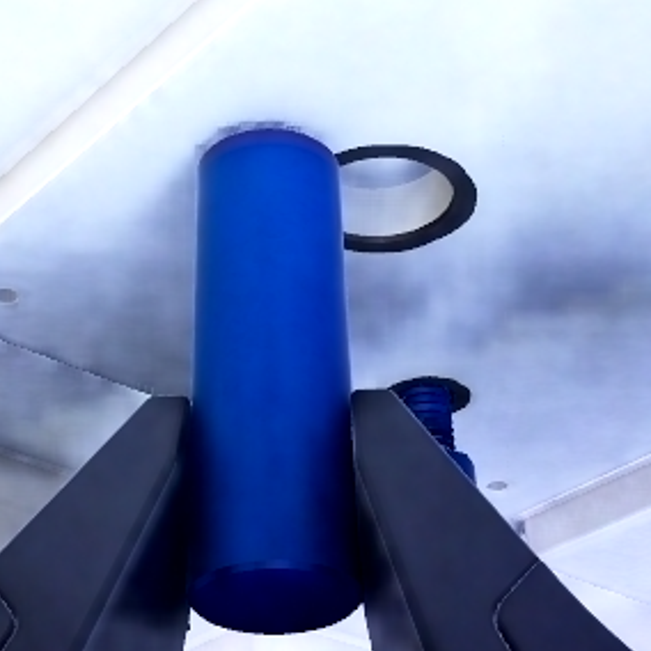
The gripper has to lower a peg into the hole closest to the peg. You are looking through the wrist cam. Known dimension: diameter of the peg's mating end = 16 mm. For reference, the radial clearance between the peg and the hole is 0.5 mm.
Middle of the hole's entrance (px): (380, 201)
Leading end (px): (268, 170)
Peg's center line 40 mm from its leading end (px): (276, 505)
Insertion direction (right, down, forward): [0.01, -0.76, 0.65]
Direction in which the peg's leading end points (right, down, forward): [0.01, -0.75, 0.66]
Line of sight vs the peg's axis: 52°
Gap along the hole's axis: 2.5 mm
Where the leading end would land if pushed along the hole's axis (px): (267, 153)

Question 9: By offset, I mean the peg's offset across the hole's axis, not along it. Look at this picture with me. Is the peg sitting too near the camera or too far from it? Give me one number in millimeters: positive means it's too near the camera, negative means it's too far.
+10.4 mm

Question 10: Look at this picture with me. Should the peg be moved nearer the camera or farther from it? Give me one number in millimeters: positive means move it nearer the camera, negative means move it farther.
-10.4 mm

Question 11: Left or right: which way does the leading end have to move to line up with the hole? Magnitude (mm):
Right, 12.7 mm

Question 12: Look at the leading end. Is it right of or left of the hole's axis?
Left
